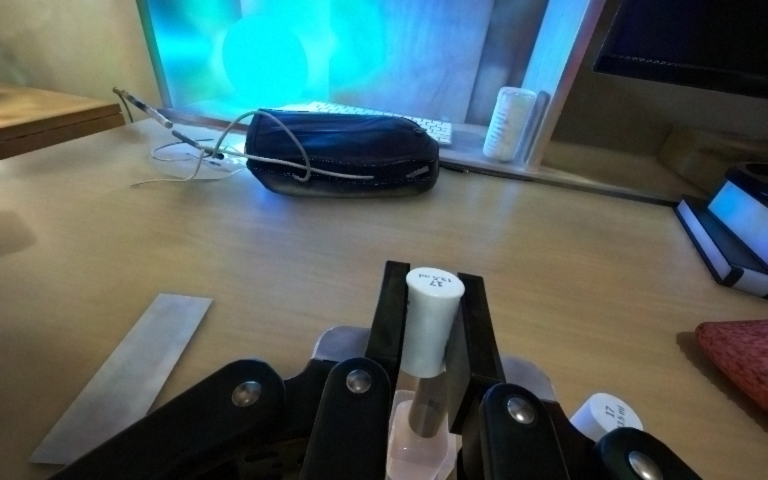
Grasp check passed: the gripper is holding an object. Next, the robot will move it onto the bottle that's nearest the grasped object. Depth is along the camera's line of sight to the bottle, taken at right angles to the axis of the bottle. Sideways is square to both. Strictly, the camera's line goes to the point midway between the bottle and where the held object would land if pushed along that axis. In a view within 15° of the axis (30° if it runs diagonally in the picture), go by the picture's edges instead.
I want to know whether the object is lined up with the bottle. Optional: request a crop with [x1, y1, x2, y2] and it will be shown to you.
[280, 220, 510, 450]
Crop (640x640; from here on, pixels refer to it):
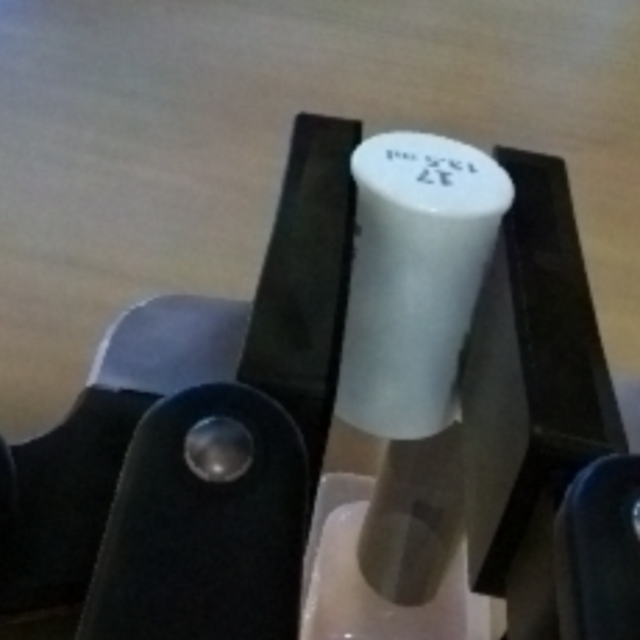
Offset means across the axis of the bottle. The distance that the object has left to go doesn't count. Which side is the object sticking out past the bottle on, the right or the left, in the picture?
left
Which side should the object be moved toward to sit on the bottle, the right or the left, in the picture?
right
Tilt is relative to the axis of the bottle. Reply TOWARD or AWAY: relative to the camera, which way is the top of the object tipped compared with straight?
AWAY
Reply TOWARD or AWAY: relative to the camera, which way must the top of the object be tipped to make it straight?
TOWARD
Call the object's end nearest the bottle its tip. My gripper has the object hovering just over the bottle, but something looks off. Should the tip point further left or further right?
Further left.
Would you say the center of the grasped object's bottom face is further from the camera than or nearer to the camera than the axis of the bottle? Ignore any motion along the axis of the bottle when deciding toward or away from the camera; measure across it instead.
Nearer
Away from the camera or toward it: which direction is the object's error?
Toward the camera.
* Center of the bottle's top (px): [439, 458]
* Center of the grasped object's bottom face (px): [385, 381]
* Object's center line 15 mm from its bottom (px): [410, 270]
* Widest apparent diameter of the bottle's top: 110 px
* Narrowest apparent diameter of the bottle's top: 89 px
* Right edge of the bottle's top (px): [490, 481]
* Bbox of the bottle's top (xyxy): [387, 411, 490, 509]
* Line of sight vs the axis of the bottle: 35°
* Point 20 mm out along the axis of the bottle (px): [476, 359]
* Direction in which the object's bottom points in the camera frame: [-0.14, 0.92, 0.36]
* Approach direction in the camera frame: [-0.12, 0.82, 0.56]
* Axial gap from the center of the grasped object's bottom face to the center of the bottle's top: 0.0180 m
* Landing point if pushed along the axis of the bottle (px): [360, 471]
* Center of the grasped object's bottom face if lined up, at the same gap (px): [472, 370]
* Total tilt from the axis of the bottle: 13°
